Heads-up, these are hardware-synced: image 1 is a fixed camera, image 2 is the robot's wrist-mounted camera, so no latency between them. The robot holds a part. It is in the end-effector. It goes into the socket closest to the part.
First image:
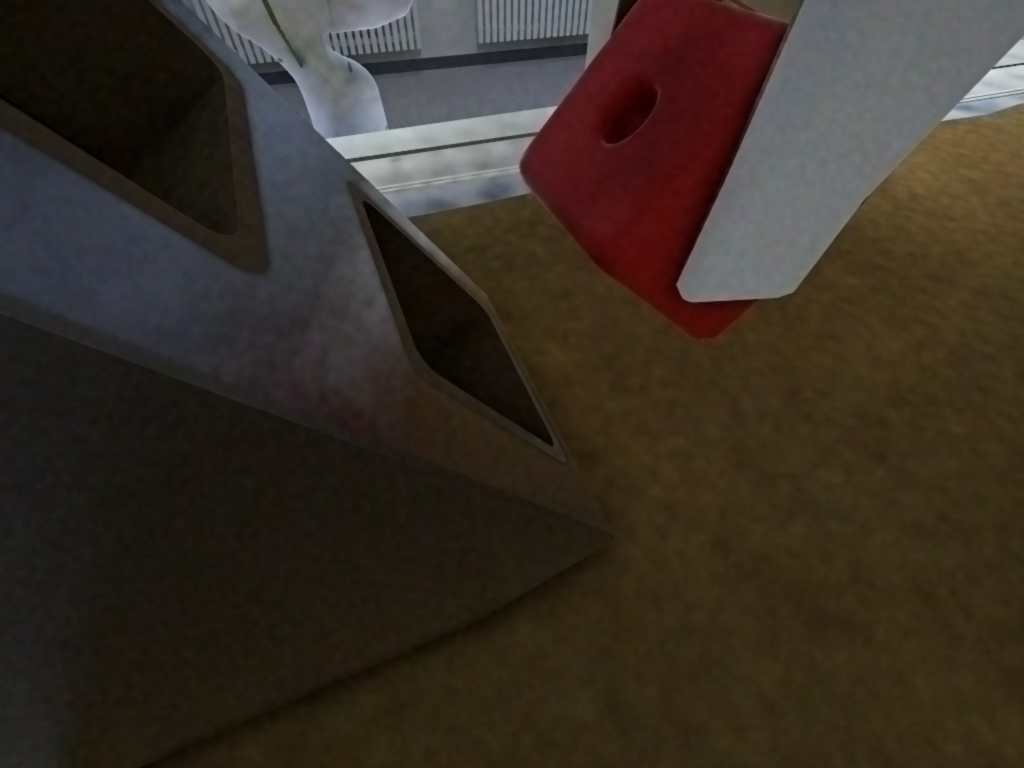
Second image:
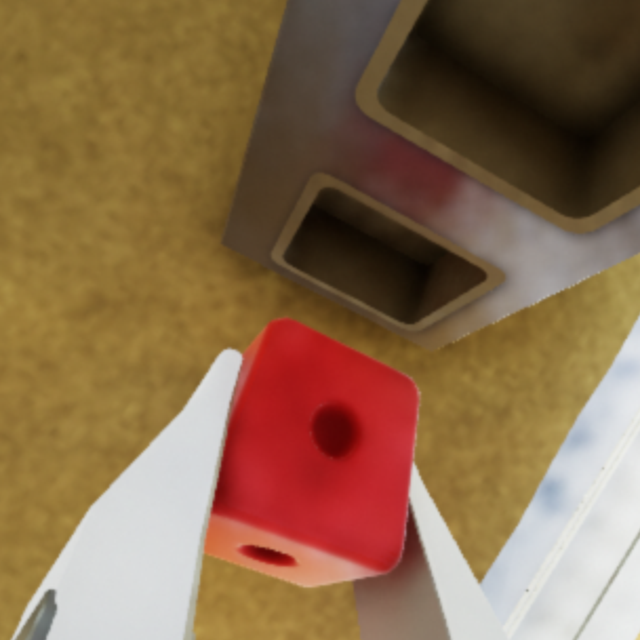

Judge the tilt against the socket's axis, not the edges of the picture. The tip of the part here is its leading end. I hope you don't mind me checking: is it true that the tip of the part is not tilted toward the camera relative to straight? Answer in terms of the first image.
Yes
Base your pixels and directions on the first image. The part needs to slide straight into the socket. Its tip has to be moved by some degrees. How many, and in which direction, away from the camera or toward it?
8 degrees, toward the camera.
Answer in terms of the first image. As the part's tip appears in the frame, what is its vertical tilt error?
Tip tilted down
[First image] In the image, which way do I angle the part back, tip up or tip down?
Tip up
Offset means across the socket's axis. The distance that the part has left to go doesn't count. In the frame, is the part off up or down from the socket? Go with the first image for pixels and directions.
down
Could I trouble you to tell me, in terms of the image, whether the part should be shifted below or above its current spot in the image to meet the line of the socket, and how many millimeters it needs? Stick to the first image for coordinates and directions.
Above, 5 mm
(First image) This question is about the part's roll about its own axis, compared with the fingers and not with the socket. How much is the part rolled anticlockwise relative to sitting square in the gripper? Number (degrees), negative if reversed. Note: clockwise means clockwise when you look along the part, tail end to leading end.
3
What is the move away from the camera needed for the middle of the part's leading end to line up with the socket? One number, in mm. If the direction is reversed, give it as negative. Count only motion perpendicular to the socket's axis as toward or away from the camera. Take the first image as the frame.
-4
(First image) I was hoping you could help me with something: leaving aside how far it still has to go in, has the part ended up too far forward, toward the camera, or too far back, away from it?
back
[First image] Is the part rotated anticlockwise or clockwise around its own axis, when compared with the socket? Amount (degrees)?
Clockwise, 5 degrees
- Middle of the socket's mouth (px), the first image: (463, 328)
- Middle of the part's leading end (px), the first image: (607, 260)
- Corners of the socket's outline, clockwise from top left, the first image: (358, 193), (485, 309), (558, 450), (421, 364)
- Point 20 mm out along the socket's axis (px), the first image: (557, 256)
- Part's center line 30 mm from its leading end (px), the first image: (749, 104)
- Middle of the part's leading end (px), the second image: (318, 375)
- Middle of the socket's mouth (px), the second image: (374, 266)
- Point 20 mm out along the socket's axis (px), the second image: (344, 343)
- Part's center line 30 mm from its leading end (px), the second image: (274, 531)
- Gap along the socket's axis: 26 mm
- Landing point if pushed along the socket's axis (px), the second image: (359, 275)
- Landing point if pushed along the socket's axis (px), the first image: (486, 350)
